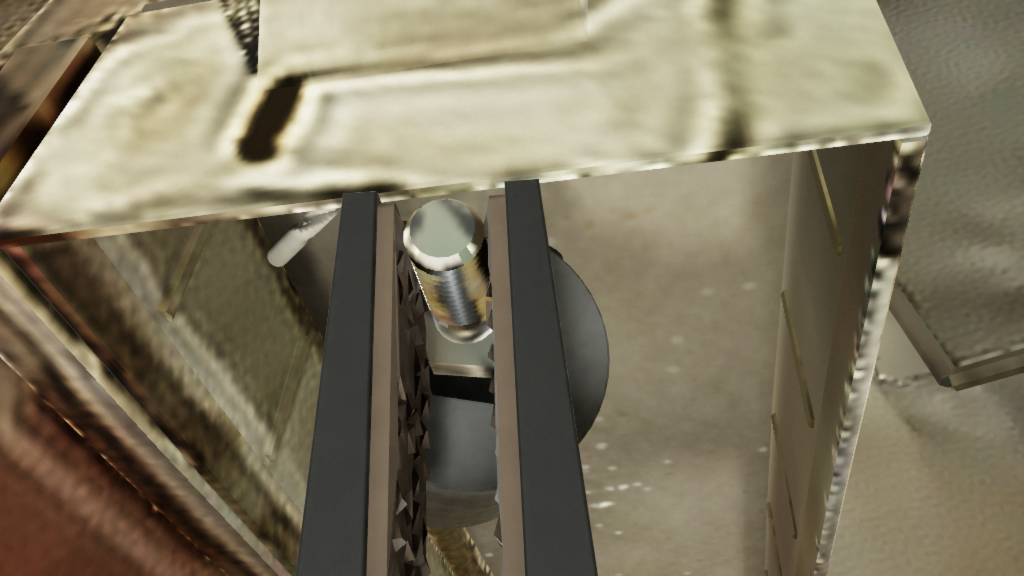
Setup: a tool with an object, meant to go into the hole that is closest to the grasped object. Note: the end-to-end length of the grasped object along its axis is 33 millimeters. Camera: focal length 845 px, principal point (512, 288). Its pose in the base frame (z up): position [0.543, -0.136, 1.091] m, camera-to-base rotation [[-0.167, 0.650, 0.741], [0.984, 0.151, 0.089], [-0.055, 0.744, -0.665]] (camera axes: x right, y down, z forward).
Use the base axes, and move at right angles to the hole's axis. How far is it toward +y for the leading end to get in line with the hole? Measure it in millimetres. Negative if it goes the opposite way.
1.0
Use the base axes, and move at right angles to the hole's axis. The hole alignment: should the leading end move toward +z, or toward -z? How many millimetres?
+z, 0.2 mm
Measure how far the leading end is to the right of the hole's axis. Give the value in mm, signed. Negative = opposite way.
-1.0
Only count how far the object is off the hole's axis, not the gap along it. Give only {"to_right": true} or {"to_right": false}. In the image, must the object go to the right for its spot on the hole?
{"to_right": true}
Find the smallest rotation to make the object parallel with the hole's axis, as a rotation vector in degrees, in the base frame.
[-4, -1, -11]
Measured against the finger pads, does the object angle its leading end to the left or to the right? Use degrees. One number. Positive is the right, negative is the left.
0
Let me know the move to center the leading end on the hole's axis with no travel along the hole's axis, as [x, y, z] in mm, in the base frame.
[0.1, 1.0, 0.2]
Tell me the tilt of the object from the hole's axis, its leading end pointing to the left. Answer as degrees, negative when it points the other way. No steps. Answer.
-11
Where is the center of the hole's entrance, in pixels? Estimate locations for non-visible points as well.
(471, 347)
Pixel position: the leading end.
(470, 328)
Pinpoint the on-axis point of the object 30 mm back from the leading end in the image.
(445, 240)
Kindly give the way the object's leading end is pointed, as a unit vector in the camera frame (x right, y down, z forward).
[0.06, 0.40, 0.92]
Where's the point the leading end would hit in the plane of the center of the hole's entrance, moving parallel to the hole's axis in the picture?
(465, 345)
